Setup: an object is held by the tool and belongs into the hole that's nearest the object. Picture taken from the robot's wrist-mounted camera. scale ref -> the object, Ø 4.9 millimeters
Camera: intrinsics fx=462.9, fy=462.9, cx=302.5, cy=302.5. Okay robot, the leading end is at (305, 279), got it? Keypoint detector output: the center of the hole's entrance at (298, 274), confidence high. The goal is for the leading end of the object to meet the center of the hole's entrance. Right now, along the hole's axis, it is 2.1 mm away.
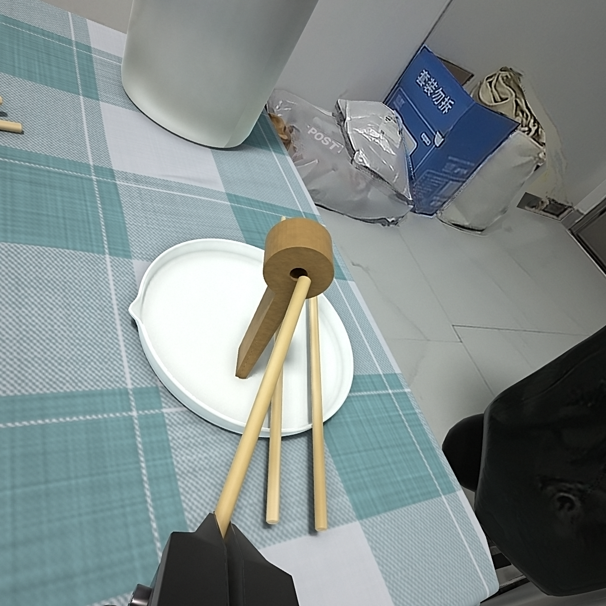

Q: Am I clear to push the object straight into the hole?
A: Not yet. Tilt the object's rear end 16° right and 12° to the near side, pivoting on its leading end. Shift the object 3 mm left. Then push it straight in.
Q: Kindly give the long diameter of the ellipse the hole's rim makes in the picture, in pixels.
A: 18 px
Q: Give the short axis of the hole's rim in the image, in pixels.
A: 14 px
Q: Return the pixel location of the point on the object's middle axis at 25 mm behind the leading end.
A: (285, 334)
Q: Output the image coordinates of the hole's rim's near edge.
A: (298, 267)
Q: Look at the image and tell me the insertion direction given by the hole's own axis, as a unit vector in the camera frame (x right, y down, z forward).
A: [0.00, -0.71, 0.71]
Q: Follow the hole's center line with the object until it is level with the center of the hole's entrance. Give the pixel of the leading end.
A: (305, 275)
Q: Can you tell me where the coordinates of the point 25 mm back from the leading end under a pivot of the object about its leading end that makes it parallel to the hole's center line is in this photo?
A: (305, 327)
